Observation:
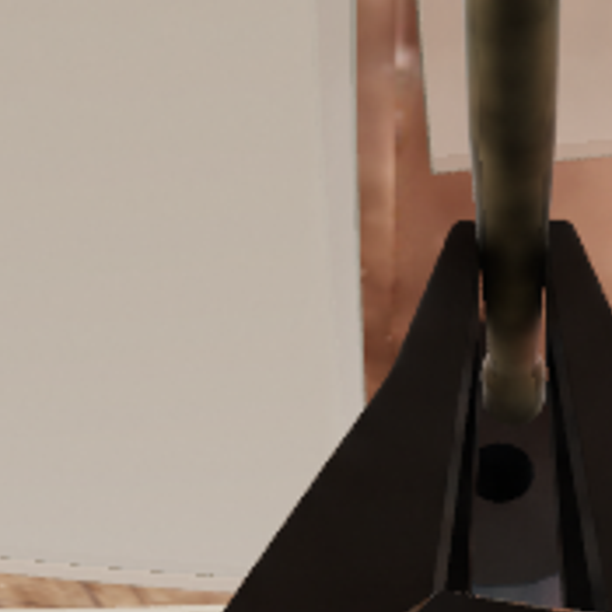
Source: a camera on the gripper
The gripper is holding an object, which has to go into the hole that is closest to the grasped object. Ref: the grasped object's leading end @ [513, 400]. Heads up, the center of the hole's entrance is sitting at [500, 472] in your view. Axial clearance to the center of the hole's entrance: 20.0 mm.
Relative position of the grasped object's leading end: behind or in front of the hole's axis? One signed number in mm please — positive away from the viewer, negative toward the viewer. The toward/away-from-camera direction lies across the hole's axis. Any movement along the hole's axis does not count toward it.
2.6

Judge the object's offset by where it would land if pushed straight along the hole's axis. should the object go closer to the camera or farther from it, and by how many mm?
closer to the camera, 2.6 mm

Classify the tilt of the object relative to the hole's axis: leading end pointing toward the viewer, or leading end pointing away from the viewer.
away

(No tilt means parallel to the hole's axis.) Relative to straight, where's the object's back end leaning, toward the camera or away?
It's leaning toward the camera.

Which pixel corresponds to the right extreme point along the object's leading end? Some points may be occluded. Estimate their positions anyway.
[544, 400]

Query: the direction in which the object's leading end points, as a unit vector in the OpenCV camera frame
[-0.02, 0.51, 0.86]

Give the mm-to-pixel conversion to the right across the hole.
5.6

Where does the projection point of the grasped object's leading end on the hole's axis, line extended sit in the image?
[499, 414]

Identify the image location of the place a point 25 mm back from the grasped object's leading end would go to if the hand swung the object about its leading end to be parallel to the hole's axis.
[515, 308]
